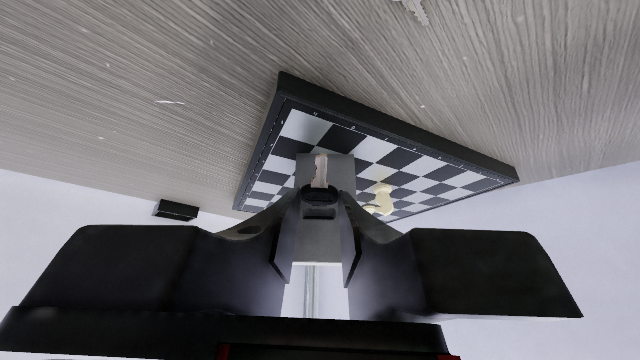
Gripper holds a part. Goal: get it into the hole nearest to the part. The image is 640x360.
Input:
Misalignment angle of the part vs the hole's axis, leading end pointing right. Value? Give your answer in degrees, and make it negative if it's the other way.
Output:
0
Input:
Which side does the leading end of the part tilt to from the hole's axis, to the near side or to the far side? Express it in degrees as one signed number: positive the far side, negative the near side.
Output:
-1
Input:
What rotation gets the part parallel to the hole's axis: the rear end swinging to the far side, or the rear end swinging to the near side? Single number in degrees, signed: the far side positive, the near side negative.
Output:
-1
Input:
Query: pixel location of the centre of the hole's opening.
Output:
[318, 213]
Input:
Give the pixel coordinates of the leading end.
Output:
[319, 202]
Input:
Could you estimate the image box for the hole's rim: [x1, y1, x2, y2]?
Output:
[299, 207, 336, 219]
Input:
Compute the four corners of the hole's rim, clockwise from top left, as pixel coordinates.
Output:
[300, 207], [336, 208], [336, 219], [299, 219]
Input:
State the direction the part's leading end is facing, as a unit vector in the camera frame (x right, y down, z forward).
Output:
[-0.01, 0.46, 0.89]
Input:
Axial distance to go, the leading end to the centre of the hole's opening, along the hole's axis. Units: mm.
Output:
Can't tell exactly from this far: about 27 to 47 mm. A closer look would settle it.
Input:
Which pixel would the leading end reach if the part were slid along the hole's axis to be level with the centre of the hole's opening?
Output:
[318, 215]
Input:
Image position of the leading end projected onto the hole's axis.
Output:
[318, 200]
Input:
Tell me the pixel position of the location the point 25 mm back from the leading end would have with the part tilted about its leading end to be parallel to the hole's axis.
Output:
[319, 189]
